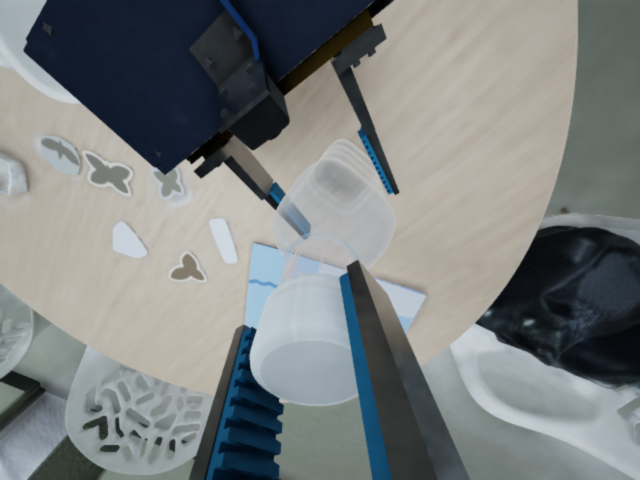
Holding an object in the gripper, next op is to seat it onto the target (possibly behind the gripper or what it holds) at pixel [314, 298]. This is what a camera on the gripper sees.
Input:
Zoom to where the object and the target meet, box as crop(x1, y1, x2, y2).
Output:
crop(240, 270, 400, 430)
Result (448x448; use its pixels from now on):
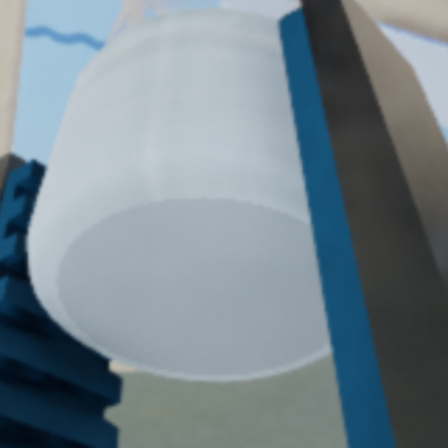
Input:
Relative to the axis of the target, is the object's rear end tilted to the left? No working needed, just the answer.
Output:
No
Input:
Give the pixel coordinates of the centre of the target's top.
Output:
[207, 79]
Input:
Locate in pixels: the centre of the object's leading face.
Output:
[216, 109]
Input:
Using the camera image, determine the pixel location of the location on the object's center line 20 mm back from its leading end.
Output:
[207, 276]
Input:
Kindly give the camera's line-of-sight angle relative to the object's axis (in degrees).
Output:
46 deg
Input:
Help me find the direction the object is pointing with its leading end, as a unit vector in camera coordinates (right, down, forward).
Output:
[0.03, -0.48, 0.88]
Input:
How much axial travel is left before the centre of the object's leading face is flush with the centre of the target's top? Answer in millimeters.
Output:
5 mm
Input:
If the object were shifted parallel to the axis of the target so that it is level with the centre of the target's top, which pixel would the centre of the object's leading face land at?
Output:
[222, 80]
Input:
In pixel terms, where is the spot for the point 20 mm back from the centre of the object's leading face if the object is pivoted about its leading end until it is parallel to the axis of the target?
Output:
[182, 272]
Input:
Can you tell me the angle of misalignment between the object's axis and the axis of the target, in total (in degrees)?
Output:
7 deg
